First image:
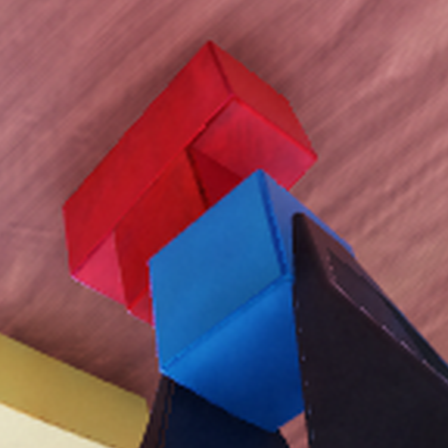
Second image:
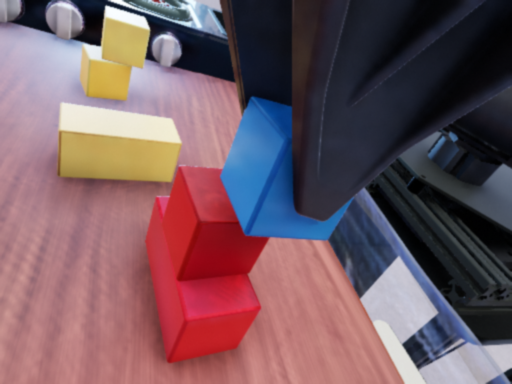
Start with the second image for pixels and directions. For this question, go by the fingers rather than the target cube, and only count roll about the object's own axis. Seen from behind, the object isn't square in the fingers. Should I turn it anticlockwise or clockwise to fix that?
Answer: anticlockwise
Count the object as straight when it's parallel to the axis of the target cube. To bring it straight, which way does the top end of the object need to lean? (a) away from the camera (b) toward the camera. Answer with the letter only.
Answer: b
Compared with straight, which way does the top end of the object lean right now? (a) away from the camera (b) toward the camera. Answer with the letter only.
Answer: a
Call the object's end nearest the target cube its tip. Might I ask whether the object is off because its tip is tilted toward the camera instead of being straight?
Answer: Yes
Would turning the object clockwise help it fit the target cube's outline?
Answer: No.
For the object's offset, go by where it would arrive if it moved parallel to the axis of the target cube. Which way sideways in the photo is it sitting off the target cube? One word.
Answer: right
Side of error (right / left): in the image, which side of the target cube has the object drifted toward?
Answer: Right
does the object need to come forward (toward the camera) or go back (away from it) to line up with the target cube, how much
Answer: back, 8 mm
